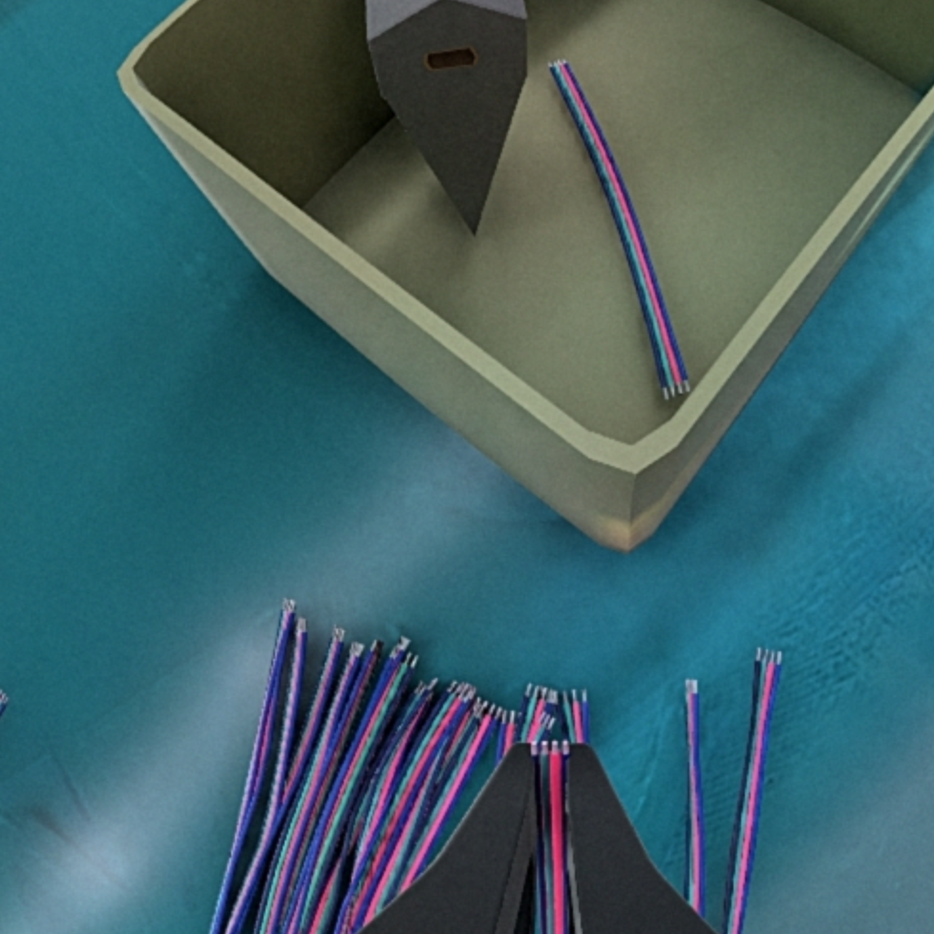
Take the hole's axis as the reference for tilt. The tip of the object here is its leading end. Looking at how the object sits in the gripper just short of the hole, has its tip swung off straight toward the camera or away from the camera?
Its tip has swung 43.7° toward the camera.
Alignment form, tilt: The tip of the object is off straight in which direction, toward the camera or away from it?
The tip is off straight by 43.7° toward the camera.
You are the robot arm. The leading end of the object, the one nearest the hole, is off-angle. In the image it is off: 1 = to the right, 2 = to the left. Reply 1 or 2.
1
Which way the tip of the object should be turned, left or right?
It should be turned to the left.
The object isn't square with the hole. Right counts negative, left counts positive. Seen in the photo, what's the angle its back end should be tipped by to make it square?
-6.8°
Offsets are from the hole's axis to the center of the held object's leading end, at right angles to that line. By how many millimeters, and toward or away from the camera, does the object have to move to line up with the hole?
3 mm away from the camera.
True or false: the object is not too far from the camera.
True
